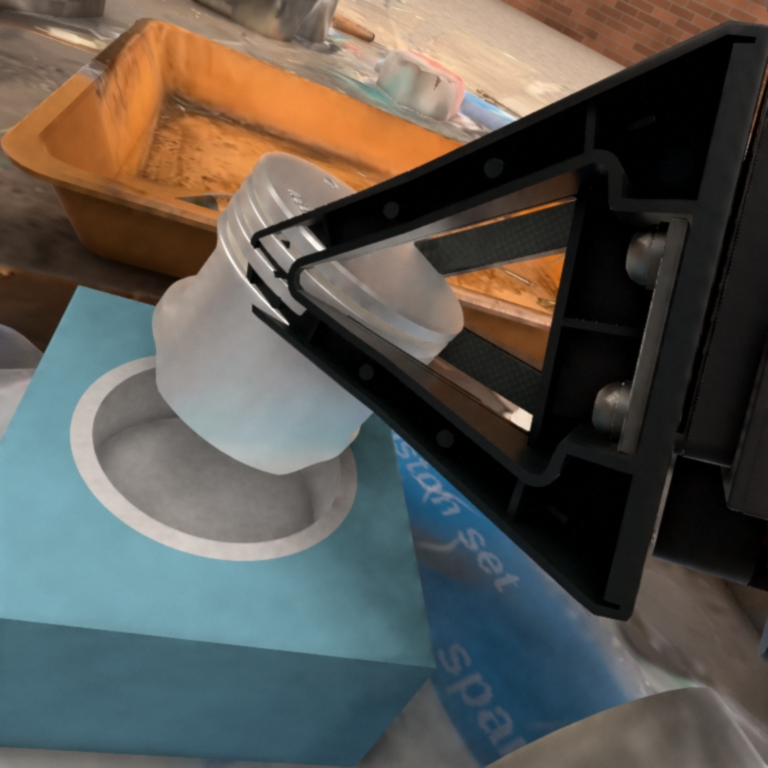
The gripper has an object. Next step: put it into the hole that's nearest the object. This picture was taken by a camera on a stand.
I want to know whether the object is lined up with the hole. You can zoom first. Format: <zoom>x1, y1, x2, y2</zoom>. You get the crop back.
<zoom>0, 160, 450, 610</zoom>
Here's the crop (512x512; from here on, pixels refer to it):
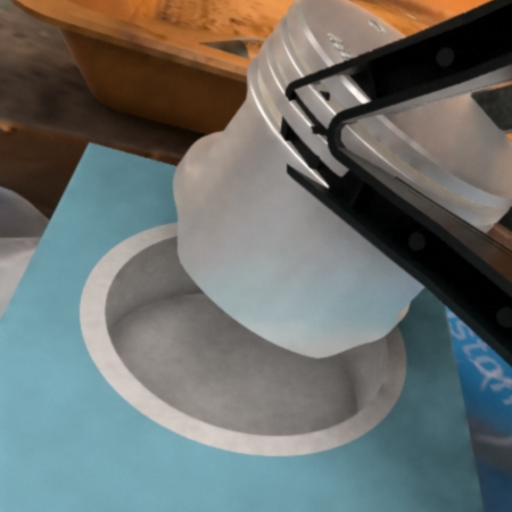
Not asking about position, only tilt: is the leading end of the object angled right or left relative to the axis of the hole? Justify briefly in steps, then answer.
Leading end at (282, 255)
30 mm back along its center line: (369, 151)
If it were straight, that would be at (327, 134)
The difference has a component of 45.6 px right
At about 5.35 px/mm, that's 45.6 / 5.35 = 8.5 mm
Its tail end leans asin(8.5 / 30) = 16° that way, so its leading end points left
=> Left
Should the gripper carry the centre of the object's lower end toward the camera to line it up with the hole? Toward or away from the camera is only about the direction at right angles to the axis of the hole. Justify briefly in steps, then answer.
Leading end at (282, 255), hole at (256, 321)
Gap along the axis ≈ 10.3 mm
Pushed straight in, it lands at (269, 291)
Its miss has a component of 32.6 px away from the camera
Scale that way ≈ 3.15 px/mm
Offset = 32.6 / 3.15 = 10.3 mm
=> Yes
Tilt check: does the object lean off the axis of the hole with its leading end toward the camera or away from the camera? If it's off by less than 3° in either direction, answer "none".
Toward
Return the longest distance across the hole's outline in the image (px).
289
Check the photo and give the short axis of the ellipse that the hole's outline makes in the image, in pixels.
194
